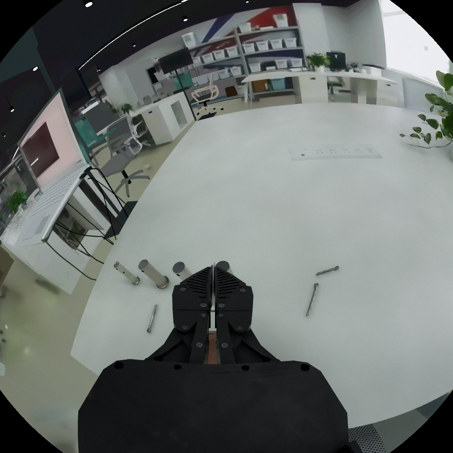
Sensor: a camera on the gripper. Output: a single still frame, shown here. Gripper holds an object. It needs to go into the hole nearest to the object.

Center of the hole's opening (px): [210, 333]
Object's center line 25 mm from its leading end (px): [213, 289]
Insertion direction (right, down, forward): [-0.01, 0.97, -0.24]
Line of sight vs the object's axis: 75°
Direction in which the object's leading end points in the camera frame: [-0.01, 0.98, -0.18]
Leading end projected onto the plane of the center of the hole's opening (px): [212, 334]

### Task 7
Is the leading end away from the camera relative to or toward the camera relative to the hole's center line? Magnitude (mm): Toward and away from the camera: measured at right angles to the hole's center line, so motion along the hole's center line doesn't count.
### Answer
Hard to tell from this view: somewhere between 3.0 mm toward and 12.0 mm away. I'd look again from closer, or from another side.

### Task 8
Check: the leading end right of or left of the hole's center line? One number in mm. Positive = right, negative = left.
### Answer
2.9

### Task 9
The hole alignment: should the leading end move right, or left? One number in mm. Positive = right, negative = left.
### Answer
-2.9

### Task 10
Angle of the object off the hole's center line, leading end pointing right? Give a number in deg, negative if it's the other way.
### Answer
0
